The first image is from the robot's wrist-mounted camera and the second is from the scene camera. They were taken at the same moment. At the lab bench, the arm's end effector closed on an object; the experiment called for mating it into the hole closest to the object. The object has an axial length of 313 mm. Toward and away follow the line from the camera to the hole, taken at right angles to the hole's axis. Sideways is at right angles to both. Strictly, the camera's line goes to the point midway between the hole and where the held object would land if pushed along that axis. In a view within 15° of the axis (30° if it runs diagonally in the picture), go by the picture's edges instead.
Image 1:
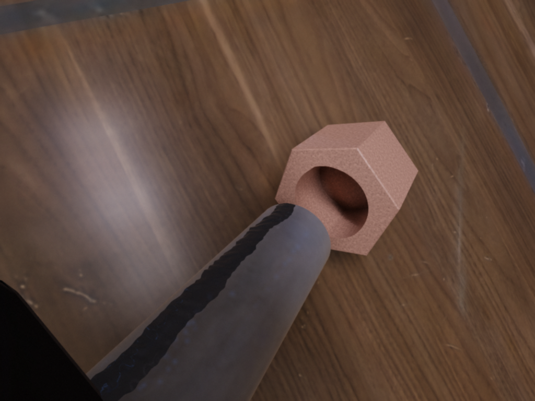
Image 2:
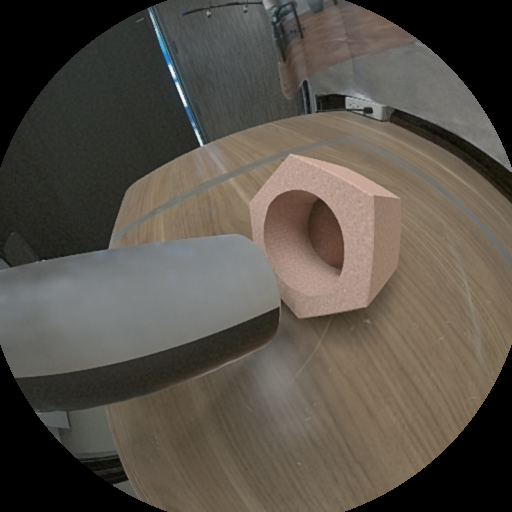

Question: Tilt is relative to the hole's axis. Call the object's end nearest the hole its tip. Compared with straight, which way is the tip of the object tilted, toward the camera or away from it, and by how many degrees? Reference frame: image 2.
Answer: Away from the camera, 5°
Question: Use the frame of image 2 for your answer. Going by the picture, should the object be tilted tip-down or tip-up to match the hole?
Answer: tip-up
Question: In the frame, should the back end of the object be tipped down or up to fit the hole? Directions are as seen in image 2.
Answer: down
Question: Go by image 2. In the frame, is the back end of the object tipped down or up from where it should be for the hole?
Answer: up
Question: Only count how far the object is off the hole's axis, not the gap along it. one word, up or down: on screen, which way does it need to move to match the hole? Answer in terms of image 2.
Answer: up
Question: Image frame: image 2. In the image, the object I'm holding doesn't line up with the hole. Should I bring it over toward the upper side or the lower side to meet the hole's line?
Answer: upper
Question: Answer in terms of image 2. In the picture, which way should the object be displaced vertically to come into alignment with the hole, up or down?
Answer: Up
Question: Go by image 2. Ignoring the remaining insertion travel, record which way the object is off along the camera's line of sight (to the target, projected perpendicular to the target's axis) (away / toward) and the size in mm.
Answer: Away, 10.7 mm
